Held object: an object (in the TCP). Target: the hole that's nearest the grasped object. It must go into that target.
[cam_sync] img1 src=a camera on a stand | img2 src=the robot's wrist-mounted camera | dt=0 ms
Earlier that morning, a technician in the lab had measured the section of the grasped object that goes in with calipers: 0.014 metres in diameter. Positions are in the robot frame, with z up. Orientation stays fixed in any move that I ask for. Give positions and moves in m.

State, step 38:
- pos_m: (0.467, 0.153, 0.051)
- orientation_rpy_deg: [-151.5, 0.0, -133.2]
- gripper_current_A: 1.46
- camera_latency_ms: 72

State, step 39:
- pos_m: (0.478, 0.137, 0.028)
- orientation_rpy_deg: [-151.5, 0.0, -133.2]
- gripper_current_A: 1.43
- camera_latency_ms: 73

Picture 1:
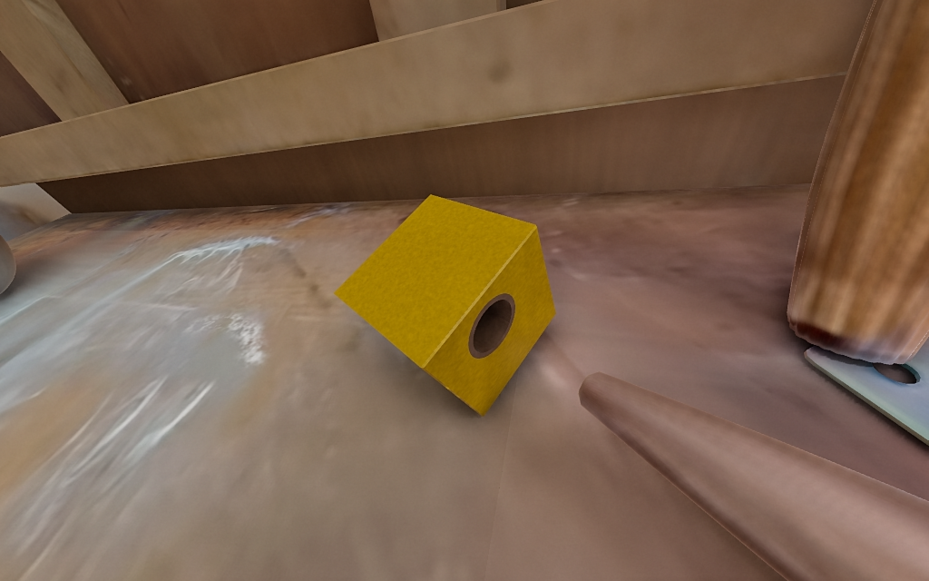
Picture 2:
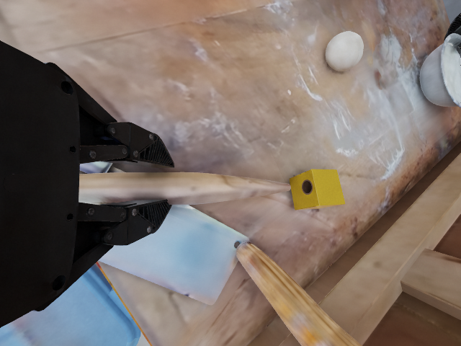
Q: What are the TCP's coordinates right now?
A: (0.478, 0.137, 0.028)
